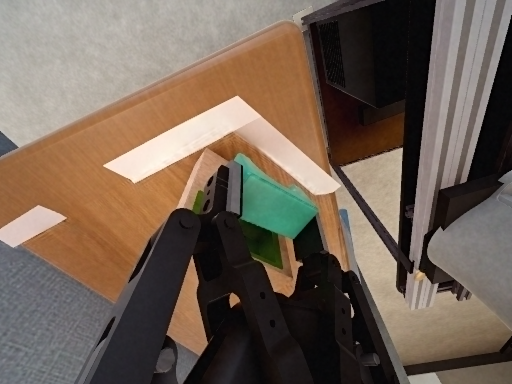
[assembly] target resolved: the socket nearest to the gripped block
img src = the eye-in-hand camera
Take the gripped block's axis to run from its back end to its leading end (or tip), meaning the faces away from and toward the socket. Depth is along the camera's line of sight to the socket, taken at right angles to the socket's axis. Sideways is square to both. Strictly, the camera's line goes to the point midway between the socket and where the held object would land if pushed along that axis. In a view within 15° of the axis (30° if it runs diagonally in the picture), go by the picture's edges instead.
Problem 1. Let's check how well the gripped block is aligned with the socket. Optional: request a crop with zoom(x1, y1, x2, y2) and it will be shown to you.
zoom(180, 150, 320, 290)
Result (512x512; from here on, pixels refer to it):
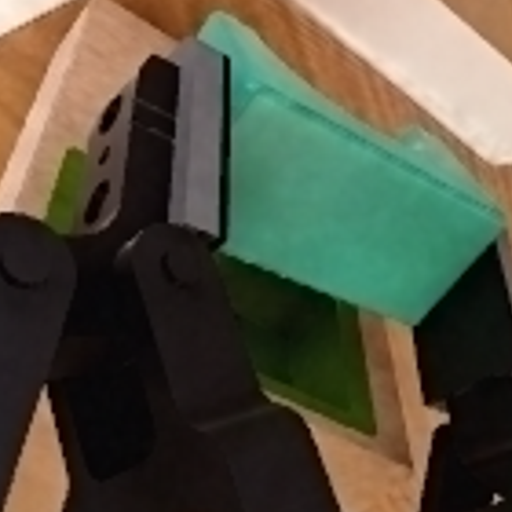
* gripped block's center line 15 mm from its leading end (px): [321, 175]
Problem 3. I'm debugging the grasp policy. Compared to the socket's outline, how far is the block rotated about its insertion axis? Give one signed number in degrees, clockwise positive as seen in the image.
-9°
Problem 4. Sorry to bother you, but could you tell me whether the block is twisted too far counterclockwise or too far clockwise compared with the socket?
Counterclockwise
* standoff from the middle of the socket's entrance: 15 mm
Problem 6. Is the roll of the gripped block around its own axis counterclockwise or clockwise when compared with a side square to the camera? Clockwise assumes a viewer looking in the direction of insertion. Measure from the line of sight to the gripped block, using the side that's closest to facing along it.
counterclockwise
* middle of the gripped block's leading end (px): [274, 235]
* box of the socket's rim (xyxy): [64, 168, 351, 415]
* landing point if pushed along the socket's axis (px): [229, 280]
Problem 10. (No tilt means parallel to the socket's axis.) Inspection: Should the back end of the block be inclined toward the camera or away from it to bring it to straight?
The back end should be inclined 8° toward the camera.
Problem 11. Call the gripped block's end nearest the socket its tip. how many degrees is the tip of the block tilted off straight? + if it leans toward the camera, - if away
+8°
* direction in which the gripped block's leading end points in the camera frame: [-0.57, 0.76, 0.30]
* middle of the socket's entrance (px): [222, 291]
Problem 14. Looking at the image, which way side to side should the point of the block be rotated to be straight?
Left
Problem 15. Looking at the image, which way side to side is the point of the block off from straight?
Right
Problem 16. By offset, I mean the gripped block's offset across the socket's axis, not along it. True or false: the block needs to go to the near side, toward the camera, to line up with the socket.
True
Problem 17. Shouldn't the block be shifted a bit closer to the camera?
Yes
